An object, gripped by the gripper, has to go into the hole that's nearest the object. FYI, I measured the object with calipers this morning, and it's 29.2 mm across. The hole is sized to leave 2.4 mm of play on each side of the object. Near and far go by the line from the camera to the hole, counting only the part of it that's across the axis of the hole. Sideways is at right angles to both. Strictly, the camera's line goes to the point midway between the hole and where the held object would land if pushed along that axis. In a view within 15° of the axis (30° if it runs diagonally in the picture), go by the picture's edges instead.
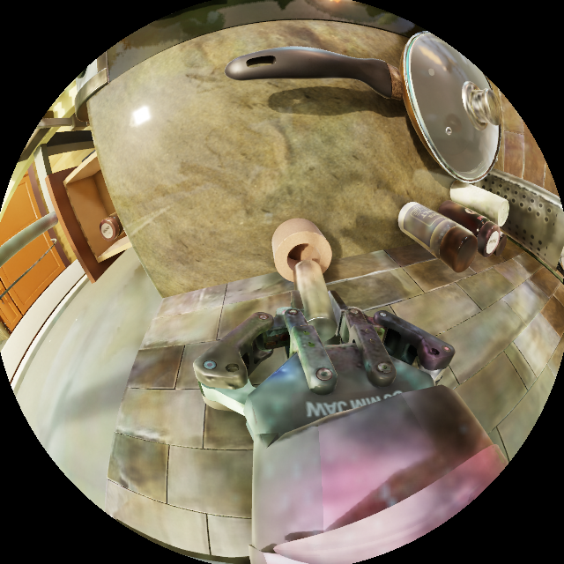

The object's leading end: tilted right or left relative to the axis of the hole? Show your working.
Leading end at x=307, y=271
50 mm back along its center line: x=313, y=305
If it were straight, that would be at x=319, y=304
The difference has a component of 5.6 px left
At about 1.22 px/mm, that's 5.6 / 1.22 = 4.6 mm
Its rear end leans asin(4.6 / 50) = 5° that way, so its leading end points right
Answer: Right
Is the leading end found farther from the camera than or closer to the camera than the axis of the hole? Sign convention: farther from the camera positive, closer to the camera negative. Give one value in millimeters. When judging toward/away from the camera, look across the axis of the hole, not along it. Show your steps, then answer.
Leading end at x=307, y=271, hole at x=304, y=259
Gap along the axis ≈ 1.5 mm
Pushed straight in, it lands at x=306, y=270
Its miss has a component of 12.1 px farther from the camera
Scale that way ≈ 0.84 px/mm
Offset = 12.1 / 0.84 = 14.4 mm
Answer: 14.4
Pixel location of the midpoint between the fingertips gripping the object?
x=312, y=300
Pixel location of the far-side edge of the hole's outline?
x=309, y=272
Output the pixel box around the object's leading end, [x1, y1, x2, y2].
[292, 259, 321, 283]
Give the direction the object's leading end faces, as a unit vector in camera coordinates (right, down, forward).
[-0.01, -0.59, 0.81]
